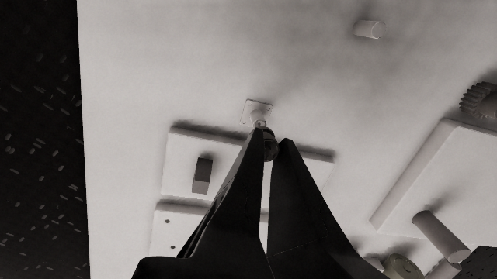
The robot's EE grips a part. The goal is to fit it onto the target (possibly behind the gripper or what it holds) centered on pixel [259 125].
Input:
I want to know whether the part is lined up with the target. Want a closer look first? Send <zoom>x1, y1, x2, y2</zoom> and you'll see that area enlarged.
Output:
<zoom>210, 100, 310, 200</zoom>
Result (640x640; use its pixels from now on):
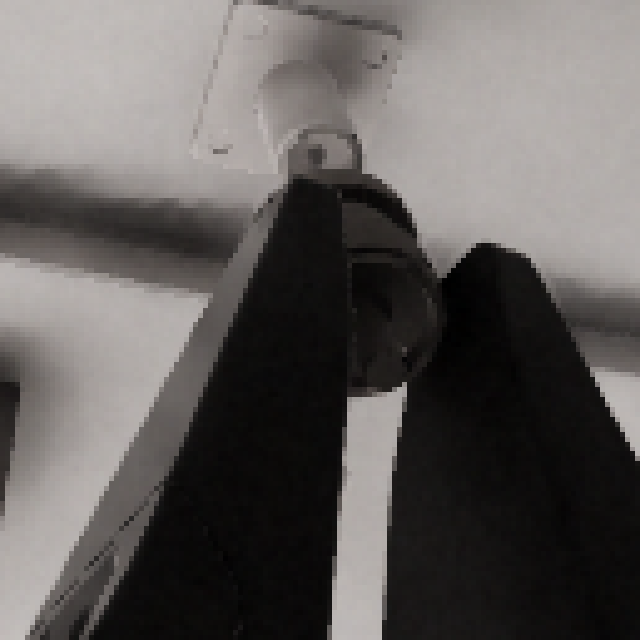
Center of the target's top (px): (319, 164)
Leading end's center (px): (329, 243)
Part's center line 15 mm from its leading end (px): (365, 326)
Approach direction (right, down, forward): [-0.11, -0.48, 0.87]
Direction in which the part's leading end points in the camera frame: [-0.14, -0.44, 0.89]
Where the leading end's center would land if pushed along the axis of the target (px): (315, 200)
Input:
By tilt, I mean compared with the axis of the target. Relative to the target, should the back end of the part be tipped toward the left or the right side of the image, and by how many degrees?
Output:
Toward the left side, 2.7 degrees
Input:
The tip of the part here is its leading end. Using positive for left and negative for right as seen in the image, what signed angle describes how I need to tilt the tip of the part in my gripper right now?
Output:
-2.7°
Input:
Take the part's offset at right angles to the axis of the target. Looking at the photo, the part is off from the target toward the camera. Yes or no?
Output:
No
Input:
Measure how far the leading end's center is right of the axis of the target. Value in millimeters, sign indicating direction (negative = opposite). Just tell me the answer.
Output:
-1
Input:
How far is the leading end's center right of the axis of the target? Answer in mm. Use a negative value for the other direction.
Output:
-1
